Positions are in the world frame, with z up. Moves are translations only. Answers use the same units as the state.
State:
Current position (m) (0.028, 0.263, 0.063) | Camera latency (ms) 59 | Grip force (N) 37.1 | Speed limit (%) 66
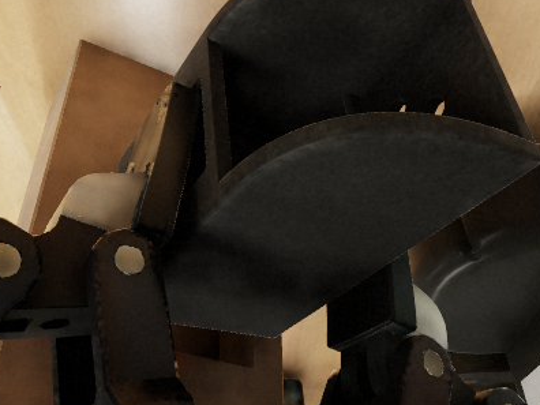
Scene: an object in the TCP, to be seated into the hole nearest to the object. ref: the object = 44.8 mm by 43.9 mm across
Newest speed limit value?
66%
